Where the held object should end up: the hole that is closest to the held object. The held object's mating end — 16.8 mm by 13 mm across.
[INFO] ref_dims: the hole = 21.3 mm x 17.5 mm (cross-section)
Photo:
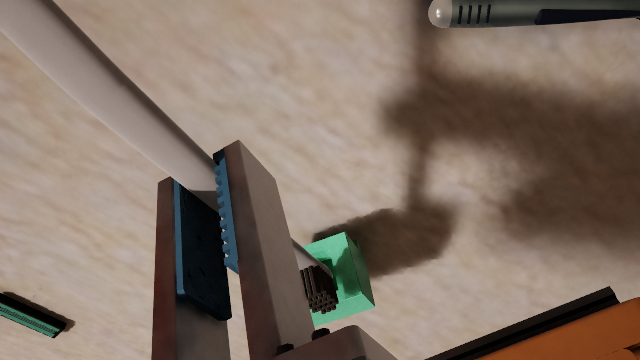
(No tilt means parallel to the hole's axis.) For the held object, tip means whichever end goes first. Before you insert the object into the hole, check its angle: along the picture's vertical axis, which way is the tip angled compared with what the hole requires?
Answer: Down

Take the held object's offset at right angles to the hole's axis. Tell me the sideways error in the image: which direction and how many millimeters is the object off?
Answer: Right, 7.0 mm

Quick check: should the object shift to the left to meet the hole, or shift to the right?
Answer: It should shift to the left.

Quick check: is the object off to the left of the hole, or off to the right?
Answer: It's off to the right.

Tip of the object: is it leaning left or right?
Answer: Right.

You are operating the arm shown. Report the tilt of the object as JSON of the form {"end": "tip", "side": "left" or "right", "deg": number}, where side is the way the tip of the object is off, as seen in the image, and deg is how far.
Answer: {"end": "tip", "side": "right", "deg": 7.3}

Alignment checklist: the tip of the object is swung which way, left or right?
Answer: right

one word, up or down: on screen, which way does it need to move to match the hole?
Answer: up
